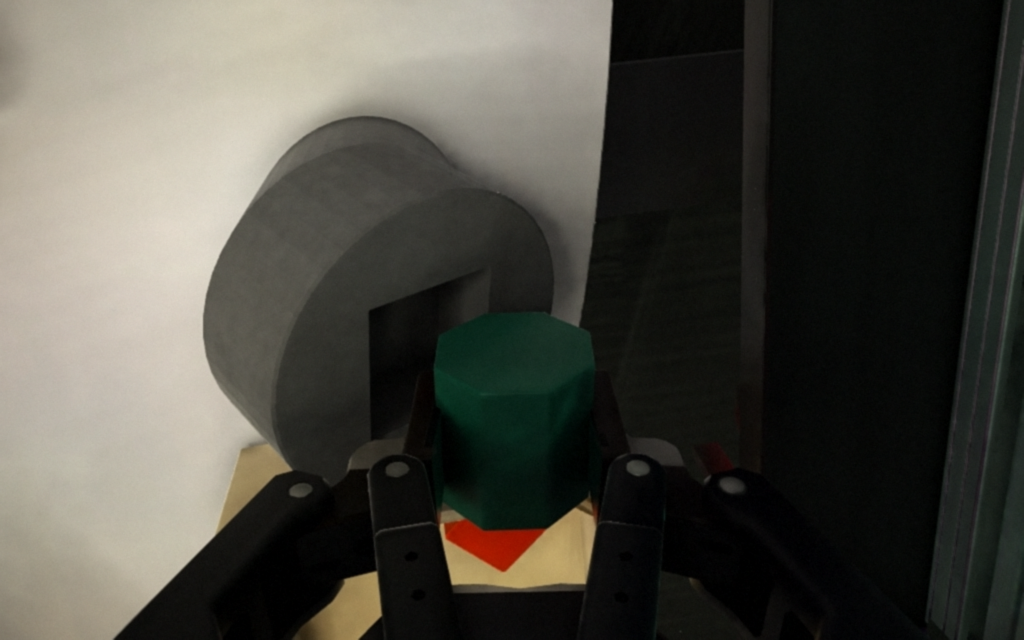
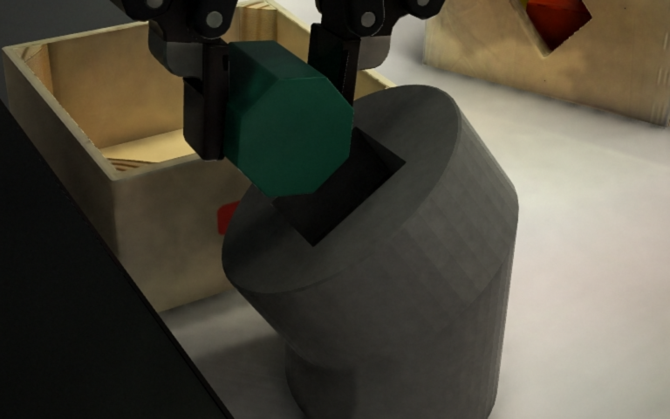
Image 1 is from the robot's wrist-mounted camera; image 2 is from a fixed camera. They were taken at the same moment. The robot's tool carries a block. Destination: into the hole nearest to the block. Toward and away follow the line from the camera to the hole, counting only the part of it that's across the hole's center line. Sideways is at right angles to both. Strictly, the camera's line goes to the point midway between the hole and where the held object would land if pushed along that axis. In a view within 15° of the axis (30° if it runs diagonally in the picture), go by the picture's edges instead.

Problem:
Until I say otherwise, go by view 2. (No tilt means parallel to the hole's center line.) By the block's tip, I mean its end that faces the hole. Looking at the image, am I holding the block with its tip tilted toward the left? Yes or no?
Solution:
No

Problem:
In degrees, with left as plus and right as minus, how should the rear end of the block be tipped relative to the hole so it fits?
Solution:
-3°

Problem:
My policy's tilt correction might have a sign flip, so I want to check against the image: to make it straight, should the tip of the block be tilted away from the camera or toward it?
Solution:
The tip should be tilted toward the camera.

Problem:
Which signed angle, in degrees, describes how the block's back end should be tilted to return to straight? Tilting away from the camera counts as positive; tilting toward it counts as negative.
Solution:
+7°

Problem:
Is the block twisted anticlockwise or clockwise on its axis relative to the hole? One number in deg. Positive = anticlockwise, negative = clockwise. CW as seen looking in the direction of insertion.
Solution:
+1

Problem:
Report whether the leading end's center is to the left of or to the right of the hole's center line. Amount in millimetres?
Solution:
Left, 1 mm

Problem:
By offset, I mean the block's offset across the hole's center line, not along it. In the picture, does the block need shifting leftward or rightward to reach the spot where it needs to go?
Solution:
It needs shifting rightward.

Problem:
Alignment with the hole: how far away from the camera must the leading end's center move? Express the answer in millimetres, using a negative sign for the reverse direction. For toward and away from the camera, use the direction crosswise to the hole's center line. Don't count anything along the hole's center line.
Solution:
-4
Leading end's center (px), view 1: [464, 389]
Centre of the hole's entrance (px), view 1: [431, 353]
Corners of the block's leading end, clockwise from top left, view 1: [432, 336], [487, 310], [491, 436], [441, 466]
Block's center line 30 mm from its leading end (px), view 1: [548, 437]
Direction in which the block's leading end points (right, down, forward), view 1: [-0.71, -0.32, 0.62]
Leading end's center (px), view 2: [305, 152]
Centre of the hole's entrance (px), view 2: [335, 183]
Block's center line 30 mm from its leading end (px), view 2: [249, 91]
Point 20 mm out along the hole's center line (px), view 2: [300, 140]
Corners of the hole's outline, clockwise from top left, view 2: [269, 203], [355, 126], [408, 162], [313, 247]
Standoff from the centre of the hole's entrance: 13 mm
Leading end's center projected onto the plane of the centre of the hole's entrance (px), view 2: [328, 181]
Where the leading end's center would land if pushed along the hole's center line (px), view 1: [433, 365]

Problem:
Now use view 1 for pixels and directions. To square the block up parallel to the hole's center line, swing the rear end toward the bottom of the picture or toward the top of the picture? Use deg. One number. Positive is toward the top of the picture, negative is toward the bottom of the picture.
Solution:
-7

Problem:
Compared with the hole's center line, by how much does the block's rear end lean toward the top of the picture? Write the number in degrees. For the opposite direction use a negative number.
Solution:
+7
